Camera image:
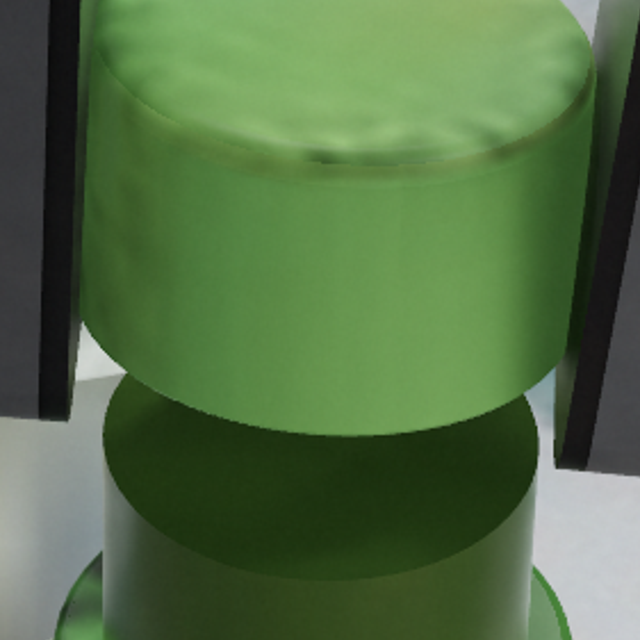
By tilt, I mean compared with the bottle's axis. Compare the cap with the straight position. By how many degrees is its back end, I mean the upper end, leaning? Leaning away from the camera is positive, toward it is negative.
+6°
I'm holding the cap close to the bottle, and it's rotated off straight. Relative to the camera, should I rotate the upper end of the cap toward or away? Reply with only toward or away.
toward
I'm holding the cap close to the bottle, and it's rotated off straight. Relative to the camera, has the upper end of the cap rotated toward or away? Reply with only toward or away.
away
